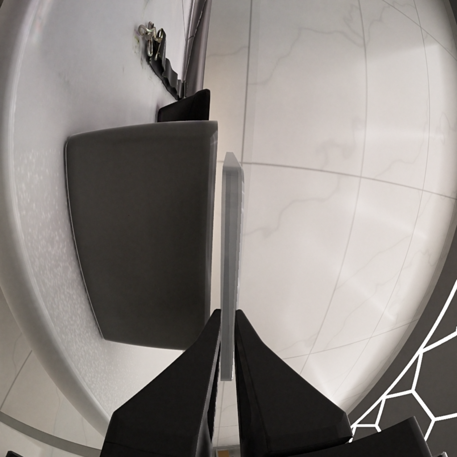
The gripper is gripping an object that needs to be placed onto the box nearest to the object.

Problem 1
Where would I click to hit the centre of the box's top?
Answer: x=204, y=212
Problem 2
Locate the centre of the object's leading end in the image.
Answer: x=223, y=238
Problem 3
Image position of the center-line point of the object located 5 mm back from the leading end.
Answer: x=229, y=238
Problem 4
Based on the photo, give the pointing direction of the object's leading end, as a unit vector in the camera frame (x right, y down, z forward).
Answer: [-1.00, -0.02, -0.01]
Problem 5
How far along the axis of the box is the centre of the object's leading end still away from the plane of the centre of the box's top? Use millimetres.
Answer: 17.5 mm
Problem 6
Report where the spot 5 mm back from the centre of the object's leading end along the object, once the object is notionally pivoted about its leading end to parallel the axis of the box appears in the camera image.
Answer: x=229, y=238
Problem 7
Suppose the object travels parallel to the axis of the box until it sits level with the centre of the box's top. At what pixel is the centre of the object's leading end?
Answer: x=204, y=237
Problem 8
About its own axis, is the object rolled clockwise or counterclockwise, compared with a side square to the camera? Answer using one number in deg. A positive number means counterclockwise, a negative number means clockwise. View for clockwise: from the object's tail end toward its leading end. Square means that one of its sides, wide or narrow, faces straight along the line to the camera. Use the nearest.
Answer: +24
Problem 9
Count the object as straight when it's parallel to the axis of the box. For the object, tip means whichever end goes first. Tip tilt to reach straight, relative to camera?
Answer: 8° toward the camera.
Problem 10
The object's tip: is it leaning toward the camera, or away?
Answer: away
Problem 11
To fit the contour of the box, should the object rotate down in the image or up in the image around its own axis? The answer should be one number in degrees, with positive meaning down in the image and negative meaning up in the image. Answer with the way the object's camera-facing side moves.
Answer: -1
